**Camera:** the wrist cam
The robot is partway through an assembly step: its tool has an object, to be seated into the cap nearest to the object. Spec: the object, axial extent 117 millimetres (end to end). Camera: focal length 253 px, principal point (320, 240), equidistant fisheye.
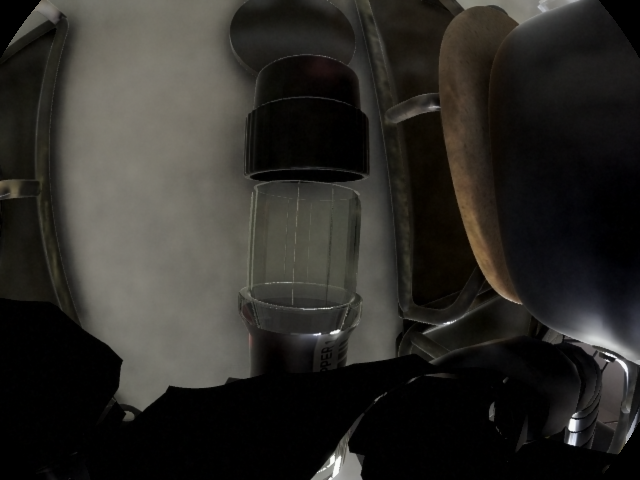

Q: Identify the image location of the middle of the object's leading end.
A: (306, 191)

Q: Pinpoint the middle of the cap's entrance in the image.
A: (306, 177)

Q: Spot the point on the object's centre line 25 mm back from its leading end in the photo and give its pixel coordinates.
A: (302, 264)

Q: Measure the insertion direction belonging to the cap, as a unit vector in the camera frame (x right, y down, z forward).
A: [0.00, -0.99, -0.13]

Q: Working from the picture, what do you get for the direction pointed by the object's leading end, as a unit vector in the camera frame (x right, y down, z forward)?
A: [0.06, -1.00, -0.01]

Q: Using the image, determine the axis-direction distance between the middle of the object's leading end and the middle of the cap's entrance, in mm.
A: 5.0

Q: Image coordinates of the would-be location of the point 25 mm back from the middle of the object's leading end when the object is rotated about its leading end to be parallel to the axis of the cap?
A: (306, 263)

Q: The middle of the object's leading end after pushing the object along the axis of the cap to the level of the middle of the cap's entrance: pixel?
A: (306, 177)

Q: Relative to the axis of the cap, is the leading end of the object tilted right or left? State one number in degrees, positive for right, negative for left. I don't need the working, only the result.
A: 4

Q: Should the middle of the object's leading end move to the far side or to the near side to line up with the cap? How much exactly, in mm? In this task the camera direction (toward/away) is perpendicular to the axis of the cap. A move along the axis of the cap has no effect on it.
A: Can't tell exactly from this view: probably between 5.0 mm to the near side and 8.0 mm to the far side. A closer look or another angle would help.

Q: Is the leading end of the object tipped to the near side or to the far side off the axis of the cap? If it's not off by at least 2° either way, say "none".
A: Far side
